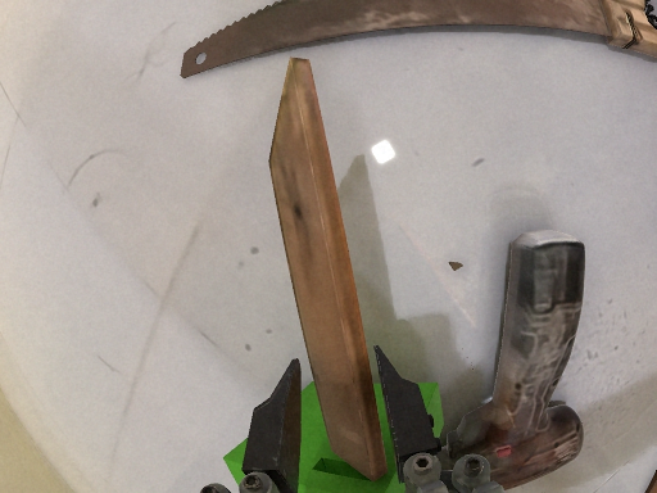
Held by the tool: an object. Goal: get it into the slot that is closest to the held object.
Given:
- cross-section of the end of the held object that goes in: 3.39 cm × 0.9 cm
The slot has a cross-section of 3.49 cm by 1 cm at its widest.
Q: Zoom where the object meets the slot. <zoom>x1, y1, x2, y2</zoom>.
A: <zoom>150, 153, 490, 493</zoom>
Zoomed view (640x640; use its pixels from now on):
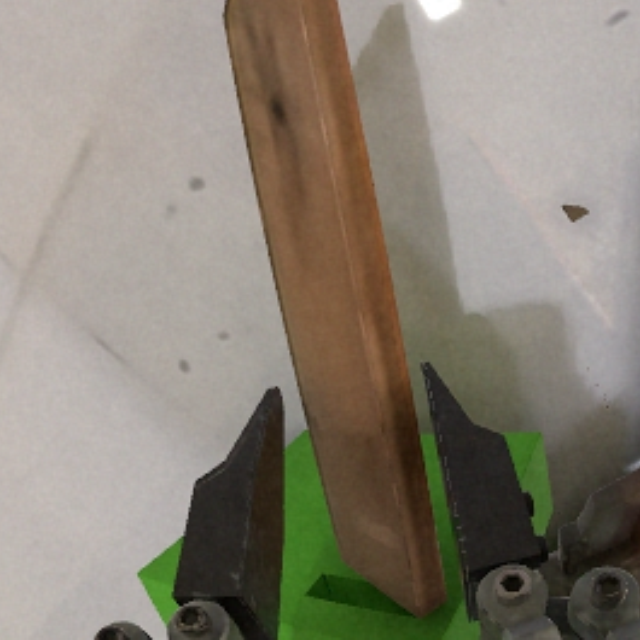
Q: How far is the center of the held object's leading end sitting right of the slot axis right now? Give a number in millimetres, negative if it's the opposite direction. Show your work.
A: Leading end at (391, 582), slot at (367, 594)
Gap along the axis ≈ 3.7 mm
Pushed straight in, it lands at (394, 591)
Its miss has a component of 26.6 px right
Scale that way ≈ 3.84 px/mm
Offset = 26.6 / 3.84 = 6.9 mm
Answer: 6.9
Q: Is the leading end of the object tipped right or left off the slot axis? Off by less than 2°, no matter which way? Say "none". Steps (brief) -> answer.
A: Leading end at (391, 582)
50 mm back along its center line: (357, 420)
If it were straight, that would be at (342, 424)
The difference has a component of 14.7 px right
At about 4.47 px/mm, that's 14.7 / 4.47 = 3.3 mm
Its tail end leans asin(3.3 / 50) = 4° that way, so its leading end points left
Answer: Left
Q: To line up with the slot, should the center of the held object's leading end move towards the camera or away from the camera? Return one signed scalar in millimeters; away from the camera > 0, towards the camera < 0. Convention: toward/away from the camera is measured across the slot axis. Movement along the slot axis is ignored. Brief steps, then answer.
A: Leading end at (391, 582), slot at (367, 594)
Gap along the axis ≈ 3.7 mm
Pushed straight in, it lands at (394, 591)
Its miss has a component of 4.6 px towards the camera
Scale that way ≈ 2.4 px/mm
Offset = 4.6 / 2.4 = 1.9 mm
Answer: 1.9
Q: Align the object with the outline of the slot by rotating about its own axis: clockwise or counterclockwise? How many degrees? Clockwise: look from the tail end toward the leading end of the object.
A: Counterclockwise, 26°
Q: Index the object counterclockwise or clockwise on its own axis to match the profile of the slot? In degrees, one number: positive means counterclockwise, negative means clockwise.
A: 26
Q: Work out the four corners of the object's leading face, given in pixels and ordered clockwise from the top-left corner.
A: (341, 563), (367, 548), (448, 601), (420, 620)
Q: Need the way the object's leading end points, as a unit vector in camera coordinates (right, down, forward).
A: [0.19, 0.98, 0.04]
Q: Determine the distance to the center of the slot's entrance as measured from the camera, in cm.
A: 16.9 cm
